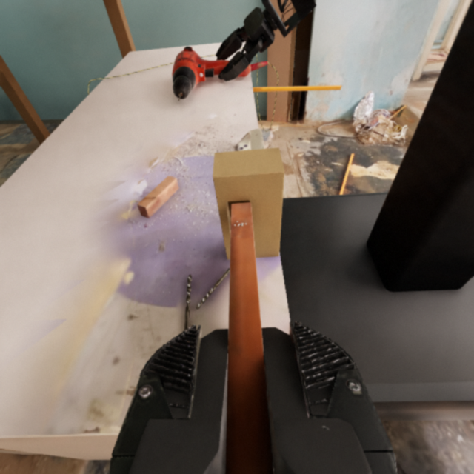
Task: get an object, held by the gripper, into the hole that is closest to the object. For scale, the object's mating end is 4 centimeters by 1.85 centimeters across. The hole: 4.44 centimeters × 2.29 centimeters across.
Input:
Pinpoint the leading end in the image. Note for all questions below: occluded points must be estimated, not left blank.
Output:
[242, 220]

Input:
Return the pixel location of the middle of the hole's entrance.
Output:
[239, 218]

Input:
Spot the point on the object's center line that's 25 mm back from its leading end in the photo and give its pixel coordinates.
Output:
[243, 236]

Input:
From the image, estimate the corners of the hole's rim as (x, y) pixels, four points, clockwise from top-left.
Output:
[225, 201], [250, 200], [251, 232], [230, 234]

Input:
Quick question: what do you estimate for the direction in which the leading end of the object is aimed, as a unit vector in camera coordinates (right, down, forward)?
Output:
[0.00, -0.64, 0.77]

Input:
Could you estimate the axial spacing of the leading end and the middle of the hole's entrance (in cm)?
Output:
0.6

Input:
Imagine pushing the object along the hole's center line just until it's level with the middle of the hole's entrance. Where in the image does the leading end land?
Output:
[242, 216]

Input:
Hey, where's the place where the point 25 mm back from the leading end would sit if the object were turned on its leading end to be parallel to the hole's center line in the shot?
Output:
[243, 239]

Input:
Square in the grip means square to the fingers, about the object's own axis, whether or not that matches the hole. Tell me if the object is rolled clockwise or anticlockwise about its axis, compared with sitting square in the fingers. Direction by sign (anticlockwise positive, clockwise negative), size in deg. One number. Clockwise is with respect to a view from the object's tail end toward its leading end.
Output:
2

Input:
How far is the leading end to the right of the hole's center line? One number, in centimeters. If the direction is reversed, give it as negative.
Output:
0.3

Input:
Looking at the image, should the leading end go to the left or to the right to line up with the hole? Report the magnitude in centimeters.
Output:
0.3 cm left

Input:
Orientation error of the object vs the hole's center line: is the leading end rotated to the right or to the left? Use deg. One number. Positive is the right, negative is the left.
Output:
0

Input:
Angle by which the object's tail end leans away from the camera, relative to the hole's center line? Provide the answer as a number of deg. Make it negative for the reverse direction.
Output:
-8

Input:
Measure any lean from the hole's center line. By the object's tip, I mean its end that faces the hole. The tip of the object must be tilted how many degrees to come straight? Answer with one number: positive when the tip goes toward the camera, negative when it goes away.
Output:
+8°

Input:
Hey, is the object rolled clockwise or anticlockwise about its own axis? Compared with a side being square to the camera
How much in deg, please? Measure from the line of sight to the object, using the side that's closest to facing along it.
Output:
3° anticlockwise
